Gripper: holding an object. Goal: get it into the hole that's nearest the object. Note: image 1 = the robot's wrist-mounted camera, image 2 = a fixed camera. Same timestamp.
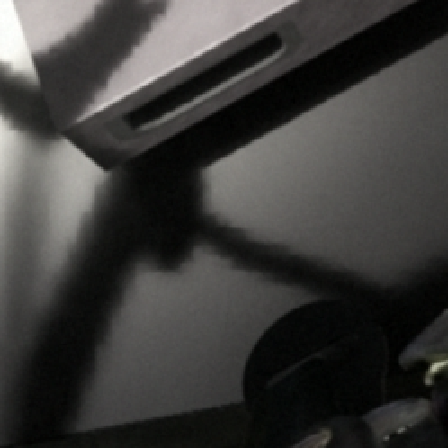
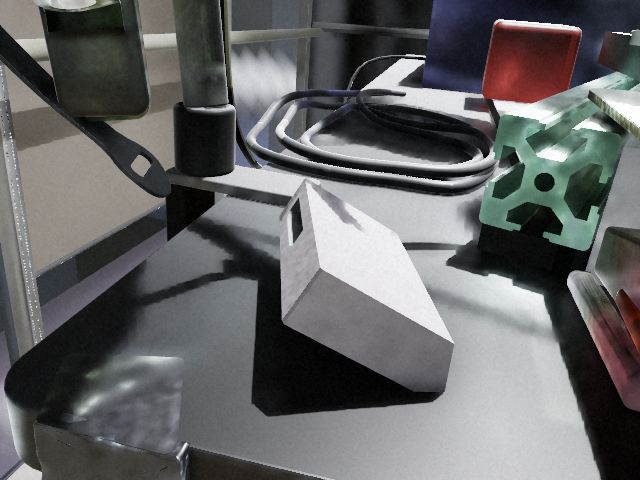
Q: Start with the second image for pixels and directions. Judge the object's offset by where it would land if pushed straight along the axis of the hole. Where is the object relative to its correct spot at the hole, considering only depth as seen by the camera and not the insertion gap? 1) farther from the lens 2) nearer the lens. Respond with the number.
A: 1

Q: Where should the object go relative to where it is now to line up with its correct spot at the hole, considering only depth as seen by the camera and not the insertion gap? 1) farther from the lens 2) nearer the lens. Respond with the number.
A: 2

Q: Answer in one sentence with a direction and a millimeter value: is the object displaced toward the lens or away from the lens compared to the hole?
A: It is displaced 7.9 mm away from the lens.

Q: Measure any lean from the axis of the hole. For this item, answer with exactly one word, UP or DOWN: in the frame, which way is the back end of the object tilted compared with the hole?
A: UP

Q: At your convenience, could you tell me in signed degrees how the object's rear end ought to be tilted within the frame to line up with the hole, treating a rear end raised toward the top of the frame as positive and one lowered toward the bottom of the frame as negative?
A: -14°

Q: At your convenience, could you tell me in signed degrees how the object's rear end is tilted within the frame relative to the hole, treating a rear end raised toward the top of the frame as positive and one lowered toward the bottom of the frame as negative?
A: +14°

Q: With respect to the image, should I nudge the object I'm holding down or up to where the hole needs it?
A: up

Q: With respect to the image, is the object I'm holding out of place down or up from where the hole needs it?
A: down

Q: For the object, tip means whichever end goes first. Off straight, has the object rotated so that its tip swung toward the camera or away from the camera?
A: Away from the camera
